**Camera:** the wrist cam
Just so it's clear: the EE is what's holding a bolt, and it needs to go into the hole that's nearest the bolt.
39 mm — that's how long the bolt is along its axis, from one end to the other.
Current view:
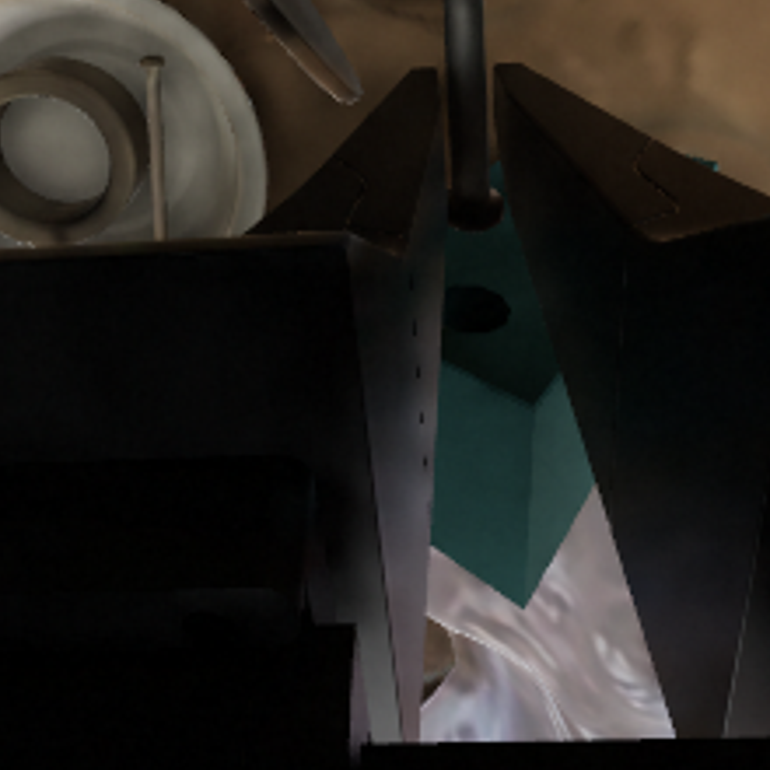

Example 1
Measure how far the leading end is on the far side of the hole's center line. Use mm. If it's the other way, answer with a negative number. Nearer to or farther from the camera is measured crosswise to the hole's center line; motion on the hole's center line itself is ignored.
0.4

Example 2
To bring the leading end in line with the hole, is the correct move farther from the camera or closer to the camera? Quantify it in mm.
Closer, 0.4 mm

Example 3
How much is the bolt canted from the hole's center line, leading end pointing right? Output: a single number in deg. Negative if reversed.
4

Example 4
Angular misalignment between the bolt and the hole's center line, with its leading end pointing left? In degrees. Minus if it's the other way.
-4

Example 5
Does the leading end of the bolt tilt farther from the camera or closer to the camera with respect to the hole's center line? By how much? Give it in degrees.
Farther, 1°

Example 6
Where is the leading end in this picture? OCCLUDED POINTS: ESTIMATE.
[472, 223]

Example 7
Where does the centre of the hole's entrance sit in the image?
[470, 308]

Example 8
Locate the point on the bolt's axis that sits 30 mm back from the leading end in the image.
[464, 40]

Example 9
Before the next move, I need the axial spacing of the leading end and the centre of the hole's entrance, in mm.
14.7 mm

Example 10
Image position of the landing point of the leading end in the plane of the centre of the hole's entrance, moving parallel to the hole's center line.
[469, 306]
